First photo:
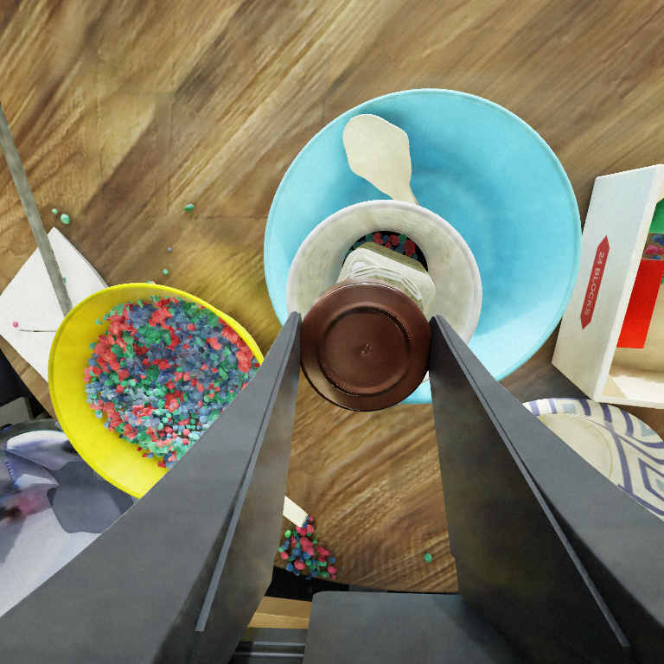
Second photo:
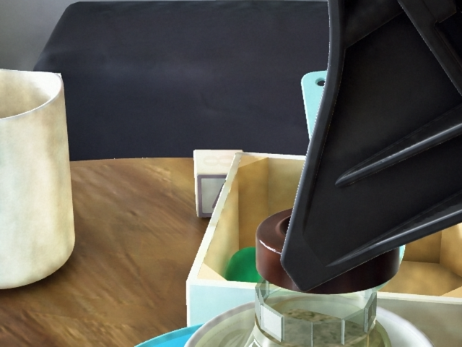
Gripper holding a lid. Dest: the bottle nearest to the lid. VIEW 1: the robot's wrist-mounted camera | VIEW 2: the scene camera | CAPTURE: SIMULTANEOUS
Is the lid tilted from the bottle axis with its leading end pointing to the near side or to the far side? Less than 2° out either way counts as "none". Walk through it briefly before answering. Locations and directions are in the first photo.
Leading end at (362, 340)
10 mm back along its center line: (364, 348)
If it were straight, that would be at (360, 349)
The difference has a component of 1.5 px to the near side
At about 2.86 px/mm, that's 1.5 / 2.86 = 0.5 mm
Its tail end leans asin(0.5 / 10) = 3° that way, so its leading end points to the far side
=> far side
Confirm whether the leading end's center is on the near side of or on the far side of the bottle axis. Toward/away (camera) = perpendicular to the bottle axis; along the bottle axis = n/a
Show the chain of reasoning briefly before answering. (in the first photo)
The first photo: leading end at (362, 340), bottle at (374, 322)
The second photo: leading end at (327, 264), bottle at (315, 289)
Let g be the gap along the axis, d the offset away from the first photo's camera, and s the offset to the right in the first photo
s ≈ -2.9 mm
In the first photo it looks 7.1 mm out along the axis: 0.25 g + 0.97 d + 0.04 s = 7.1
In the second photo it looks 7.8 mm out along the axis: 0.84 g - 0.12 d + 0.53 s = 7.8
Solving: g = 11.7 mm, d = 4.4 mm
=> far side
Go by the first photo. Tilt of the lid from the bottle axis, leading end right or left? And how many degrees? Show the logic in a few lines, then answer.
Leading end at (362, 340)
10 mm back along its center line: (364, 348)
If it were straight, that would be at (360, 349)
The difference has a component of 4.0 px right
At about 3.04 px/mm, that's 4.0 / 3.04 = 1.3 mm
Its tail end leans asin(1.3 / 10) = 7° that way, so its leading end points left
=> left, 7°
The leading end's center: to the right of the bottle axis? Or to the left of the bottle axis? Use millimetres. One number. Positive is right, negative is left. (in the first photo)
-2.9
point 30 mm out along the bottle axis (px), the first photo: (370, 347)
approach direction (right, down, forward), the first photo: [0.15, -0.27, 0.95]
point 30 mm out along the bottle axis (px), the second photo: (317, 207)
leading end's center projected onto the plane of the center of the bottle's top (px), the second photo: (326, 296)
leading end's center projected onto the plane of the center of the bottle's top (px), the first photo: (364, 331)
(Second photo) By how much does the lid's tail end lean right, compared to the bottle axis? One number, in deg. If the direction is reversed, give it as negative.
-1
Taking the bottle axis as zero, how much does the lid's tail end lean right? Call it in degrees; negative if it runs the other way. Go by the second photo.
-1
